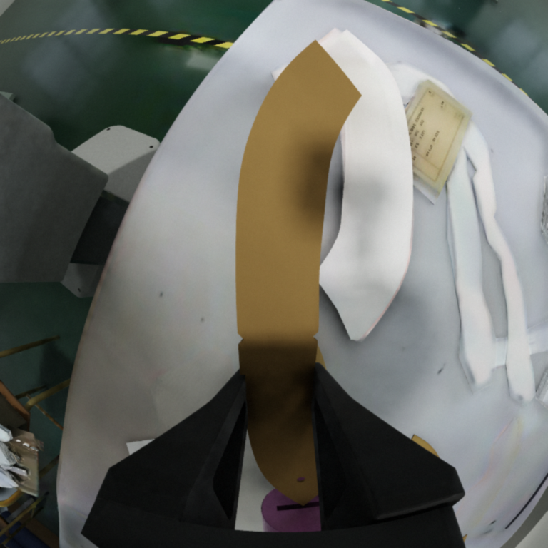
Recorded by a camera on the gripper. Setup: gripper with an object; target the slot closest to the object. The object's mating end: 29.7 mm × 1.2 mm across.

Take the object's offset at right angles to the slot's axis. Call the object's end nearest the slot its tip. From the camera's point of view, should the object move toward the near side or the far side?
Toward the far side.
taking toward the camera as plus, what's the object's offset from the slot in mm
+2.8 mm
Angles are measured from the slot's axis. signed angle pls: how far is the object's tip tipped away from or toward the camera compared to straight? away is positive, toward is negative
+11.1°
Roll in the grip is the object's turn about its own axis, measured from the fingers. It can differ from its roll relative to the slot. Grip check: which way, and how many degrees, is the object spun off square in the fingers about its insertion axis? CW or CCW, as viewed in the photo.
CCW 7.1°
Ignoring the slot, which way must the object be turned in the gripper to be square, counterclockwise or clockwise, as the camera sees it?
It must be turned clockwise in the gripper.
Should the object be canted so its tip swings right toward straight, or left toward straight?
Right
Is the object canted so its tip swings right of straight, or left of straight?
Left
